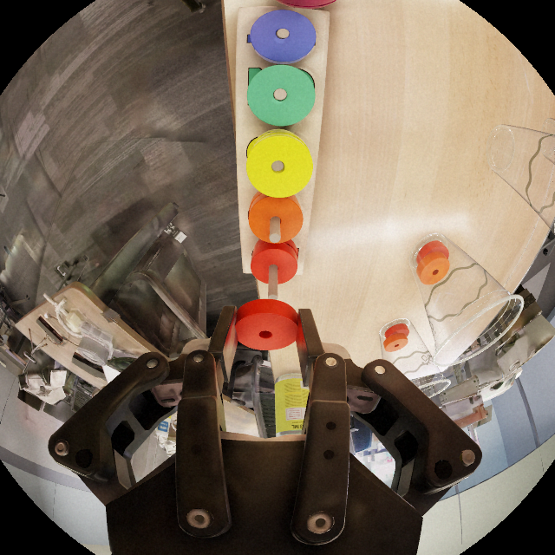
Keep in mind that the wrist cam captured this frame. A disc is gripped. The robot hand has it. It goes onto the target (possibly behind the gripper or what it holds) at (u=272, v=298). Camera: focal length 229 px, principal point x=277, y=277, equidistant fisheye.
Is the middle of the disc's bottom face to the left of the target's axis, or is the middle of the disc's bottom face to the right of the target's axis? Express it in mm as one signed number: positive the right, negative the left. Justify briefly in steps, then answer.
Leading end at x=266, y=319, target at x=272, y=298
Gap along the axis ≈ 24.5 mm
Pushed straight on, it lands at x=267, y=289
Its miss has a component of 5.5 px to the left
Scale that way ≈ 1.5 px/mm
Offset = 5.5 / 1.5 = 3.7 mm
Answer: -3.7

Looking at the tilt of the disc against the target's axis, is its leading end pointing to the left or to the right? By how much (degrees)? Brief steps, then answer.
Leading end at x=266, y=319
10 mm back along its center line: x=266, y=333
If it were straight, that would be at x=266, y=334
The difference has a component of 0.2 px to the right
At about 1.81 px/mm, that's 0.2 / 1.81 = 0.1 mm
Its rear end leans asin(0.1 / 10) = 1° that way, so its leading end points to the left
Answer: left, 1 degree

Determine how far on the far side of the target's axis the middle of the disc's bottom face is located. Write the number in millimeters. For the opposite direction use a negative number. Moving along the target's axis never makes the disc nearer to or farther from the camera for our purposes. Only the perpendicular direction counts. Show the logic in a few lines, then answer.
Leading end at x=266, y=319, target at x=272, y=298
Gap along the axis ≈ 24.5 mm
Pushed straight on, it lands at x=267, y=289
Its miss has a component of 8.6 px nearer to the camera
Scale that way ≈ 1.03 px/mm
Offset = 8.6 / 1.03 = 8.3 mm
Answer: -8.3

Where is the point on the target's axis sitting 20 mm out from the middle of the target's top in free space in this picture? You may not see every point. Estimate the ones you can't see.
x=272, y=322

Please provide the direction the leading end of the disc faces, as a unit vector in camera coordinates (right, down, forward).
[-0.02, -0.67, 0.75]

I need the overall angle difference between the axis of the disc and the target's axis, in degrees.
1 degree
